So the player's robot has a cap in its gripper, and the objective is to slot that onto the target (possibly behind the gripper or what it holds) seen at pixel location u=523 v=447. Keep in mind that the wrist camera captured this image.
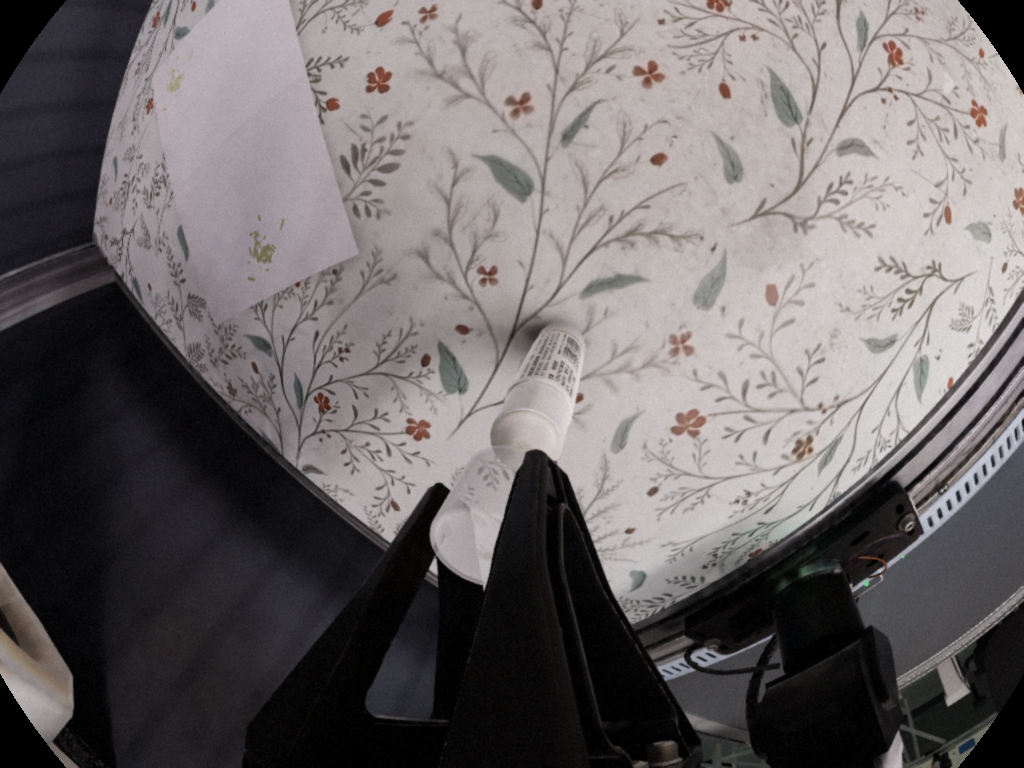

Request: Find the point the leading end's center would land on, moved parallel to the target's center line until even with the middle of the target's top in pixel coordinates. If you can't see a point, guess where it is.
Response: (524, 447)

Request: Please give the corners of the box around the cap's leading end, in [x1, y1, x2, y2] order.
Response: [463, 445, 557, 523]

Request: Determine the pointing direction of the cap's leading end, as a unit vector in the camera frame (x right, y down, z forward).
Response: [0.24, -0.37, 0.90]

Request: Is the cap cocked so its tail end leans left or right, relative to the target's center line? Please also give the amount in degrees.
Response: 2° left

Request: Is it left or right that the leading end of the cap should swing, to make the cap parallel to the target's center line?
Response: left

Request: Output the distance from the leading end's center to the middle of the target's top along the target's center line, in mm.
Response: 19

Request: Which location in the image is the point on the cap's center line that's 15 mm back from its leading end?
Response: (493, 522)

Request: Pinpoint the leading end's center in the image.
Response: (509, 486)
